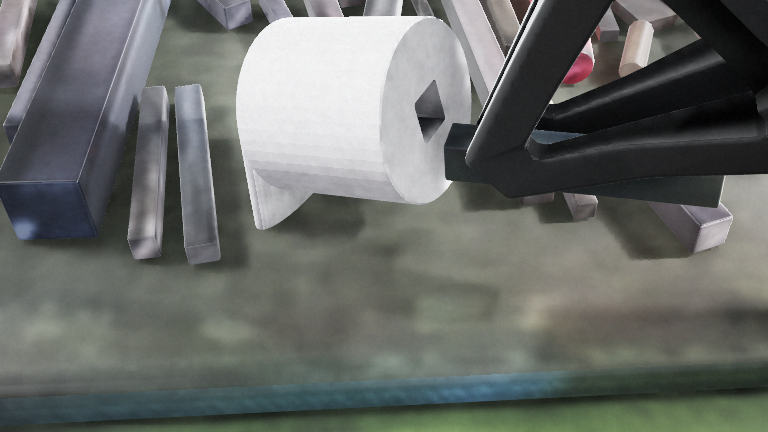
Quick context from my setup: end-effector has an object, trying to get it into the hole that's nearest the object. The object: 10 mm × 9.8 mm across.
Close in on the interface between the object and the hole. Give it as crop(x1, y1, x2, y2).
crop(300, 20, 520, 240)
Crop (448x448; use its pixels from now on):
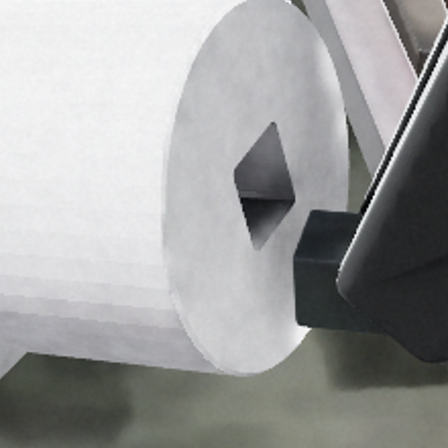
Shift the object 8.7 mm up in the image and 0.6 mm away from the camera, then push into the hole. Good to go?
Not yet. Tilt the object's back end 16.2° toward the camera, pivoting on its leading end. Then make that move, and push it straight in.
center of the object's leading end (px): [301, 267]
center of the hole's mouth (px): [265, 187]
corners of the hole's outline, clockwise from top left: [274, 117], [296, 201], [255, 256], [231, 172]
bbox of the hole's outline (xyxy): [231, 117, 296, 256]
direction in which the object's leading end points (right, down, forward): [-0.96, -0.11, 0.26]
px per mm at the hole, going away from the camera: 4.3
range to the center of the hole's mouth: 20.8 cm
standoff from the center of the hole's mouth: 5.7 mm
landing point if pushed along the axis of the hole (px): [257, 263]
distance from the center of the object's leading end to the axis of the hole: 8.8 mm
